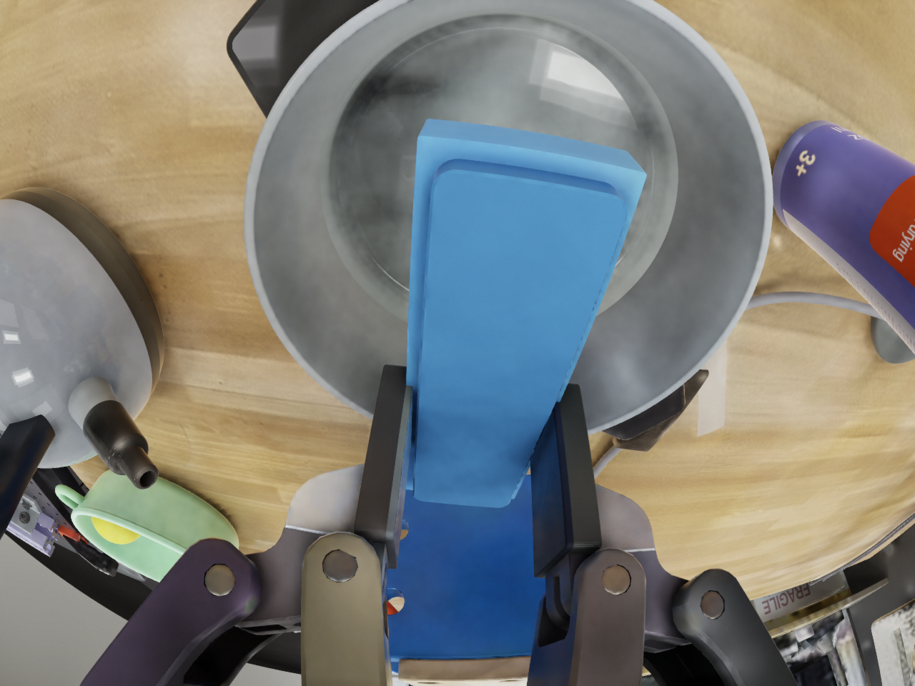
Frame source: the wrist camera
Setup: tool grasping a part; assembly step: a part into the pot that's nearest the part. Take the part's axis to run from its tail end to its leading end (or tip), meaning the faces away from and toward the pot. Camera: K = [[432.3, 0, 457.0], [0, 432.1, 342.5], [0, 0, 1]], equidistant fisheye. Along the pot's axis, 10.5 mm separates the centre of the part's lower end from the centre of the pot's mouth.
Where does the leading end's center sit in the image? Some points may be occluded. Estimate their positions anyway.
(486, 354)
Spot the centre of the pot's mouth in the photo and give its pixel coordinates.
(526, 275)
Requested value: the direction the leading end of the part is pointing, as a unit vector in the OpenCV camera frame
[0.05, -0.69, 0.72]
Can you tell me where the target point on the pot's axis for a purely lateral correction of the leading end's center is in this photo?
(533, 303)
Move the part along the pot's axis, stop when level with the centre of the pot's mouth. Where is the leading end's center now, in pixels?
(483, 324)
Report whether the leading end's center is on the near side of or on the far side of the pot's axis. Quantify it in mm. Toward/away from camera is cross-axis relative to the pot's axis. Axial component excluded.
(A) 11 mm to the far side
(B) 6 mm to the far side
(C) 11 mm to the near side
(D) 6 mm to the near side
A
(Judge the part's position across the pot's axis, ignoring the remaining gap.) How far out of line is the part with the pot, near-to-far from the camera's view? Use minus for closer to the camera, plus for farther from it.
+11 mm
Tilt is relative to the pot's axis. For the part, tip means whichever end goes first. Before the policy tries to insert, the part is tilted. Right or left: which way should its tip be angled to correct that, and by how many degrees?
Left, 4 degrees
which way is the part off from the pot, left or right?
left
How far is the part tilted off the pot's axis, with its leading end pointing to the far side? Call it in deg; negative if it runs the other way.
-3
